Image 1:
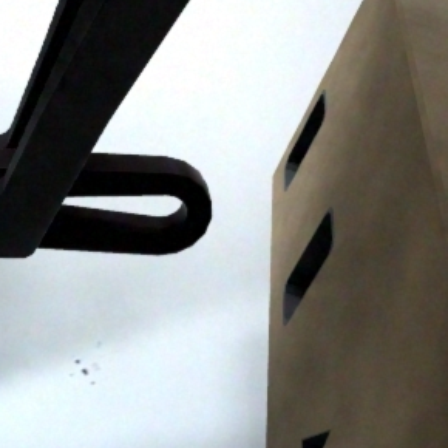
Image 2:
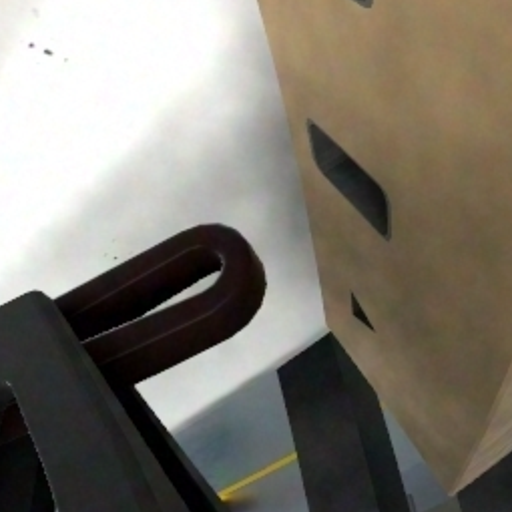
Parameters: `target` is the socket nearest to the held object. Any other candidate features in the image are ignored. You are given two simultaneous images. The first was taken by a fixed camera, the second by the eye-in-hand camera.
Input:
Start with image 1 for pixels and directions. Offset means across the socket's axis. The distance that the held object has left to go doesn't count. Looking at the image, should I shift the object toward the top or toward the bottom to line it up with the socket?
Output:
Shift it toward the bottom of the image.
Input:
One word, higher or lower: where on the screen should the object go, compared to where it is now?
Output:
lower
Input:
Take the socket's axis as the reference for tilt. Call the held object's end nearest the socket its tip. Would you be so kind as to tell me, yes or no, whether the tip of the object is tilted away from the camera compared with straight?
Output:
Yes
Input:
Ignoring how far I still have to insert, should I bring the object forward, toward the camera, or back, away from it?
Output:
I should bring it back.
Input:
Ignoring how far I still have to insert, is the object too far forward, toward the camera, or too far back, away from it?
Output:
It's too far forward.
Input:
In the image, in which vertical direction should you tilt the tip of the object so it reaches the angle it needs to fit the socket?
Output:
Down
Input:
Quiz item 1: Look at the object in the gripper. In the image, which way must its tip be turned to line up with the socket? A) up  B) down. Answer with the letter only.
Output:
B
